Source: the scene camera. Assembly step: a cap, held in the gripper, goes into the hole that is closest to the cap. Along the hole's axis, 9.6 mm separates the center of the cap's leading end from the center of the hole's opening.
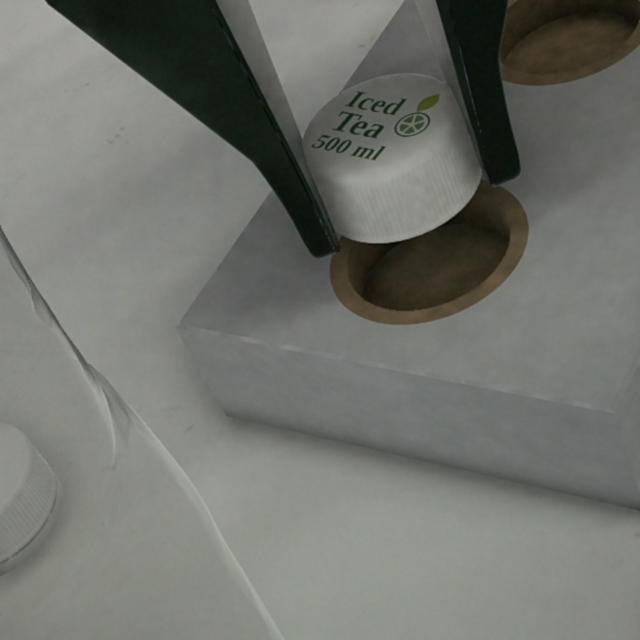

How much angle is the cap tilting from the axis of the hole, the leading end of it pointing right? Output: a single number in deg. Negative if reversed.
-1
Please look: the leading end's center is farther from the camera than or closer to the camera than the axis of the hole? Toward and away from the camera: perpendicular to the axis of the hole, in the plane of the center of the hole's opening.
farther
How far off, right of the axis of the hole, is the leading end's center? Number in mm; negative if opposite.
-0.1
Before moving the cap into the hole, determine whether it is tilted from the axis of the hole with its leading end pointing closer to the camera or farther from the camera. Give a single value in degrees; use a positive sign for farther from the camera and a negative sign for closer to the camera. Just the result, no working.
-1
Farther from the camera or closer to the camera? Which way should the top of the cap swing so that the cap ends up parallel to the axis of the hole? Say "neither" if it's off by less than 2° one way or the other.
neither
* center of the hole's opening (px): [427, 248]
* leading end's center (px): [401, 185]
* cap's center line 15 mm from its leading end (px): [378, 123]
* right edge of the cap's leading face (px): [479, 155]
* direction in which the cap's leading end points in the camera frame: [0.32, 0.68, 0.66]
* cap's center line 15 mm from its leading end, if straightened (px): [377, 125]
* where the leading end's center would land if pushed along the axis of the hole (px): [416, 222]
